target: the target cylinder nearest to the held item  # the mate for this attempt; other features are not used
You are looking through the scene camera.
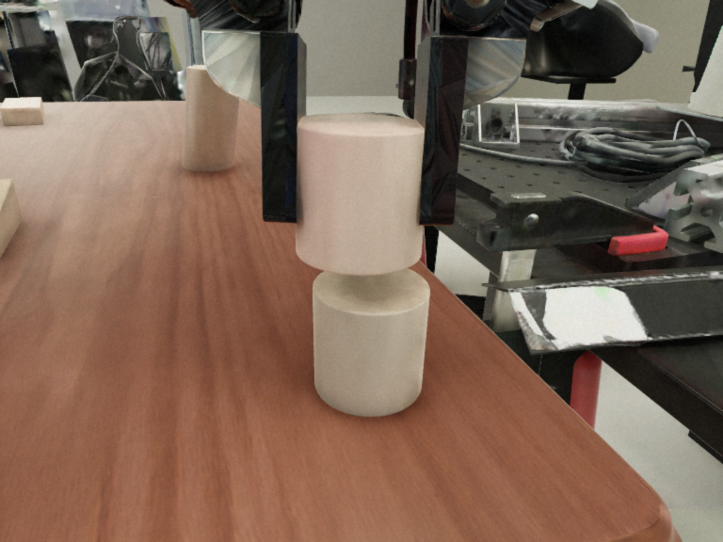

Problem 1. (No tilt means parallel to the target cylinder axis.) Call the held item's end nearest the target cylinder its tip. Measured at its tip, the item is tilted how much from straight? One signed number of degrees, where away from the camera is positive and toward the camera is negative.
-1.8°
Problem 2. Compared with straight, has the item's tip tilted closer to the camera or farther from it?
Closer to the camera.
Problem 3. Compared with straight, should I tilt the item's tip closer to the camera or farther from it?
Farther from the camera.
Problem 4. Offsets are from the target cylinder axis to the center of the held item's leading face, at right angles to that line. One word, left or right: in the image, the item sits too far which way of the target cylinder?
left
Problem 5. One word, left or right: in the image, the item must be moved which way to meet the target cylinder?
right
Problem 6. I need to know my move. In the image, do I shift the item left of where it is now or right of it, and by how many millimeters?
Right of it, 3.3 mm
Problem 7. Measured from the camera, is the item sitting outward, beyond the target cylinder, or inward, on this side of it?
Inward
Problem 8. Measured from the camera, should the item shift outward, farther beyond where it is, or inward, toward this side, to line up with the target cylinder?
Outward
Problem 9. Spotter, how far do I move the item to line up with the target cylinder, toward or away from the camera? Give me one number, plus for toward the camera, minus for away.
-3.1 mm
